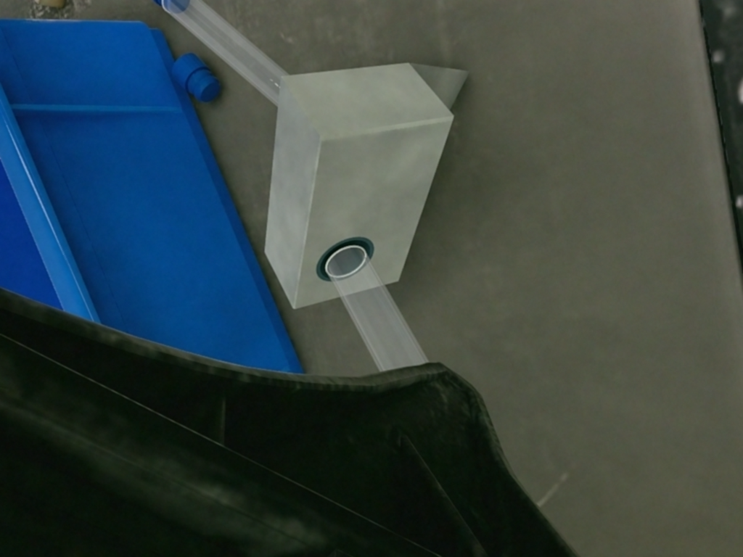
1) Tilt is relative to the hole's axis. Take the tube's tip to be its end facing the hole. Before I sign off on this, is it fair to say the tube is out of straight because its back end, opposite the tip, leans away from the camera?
No

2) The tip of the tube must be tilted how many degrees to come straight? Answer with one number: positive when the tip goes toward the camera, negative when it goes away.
+3°
